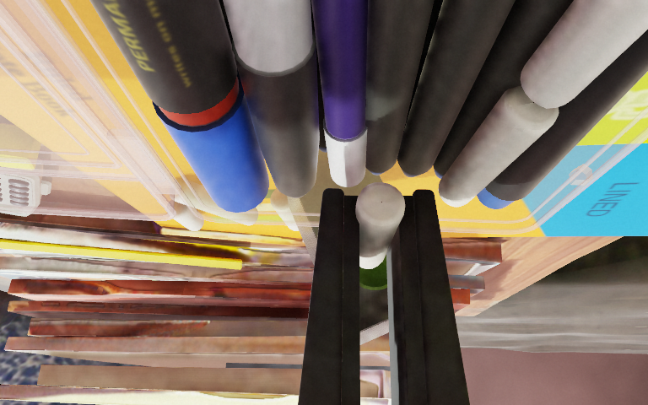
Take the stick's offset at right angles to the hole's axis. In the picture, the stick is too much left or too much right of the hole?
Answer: Too much left
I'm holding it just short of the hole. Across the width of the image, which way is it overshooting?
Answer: To the left.
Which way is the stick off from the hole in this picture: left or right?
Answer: left
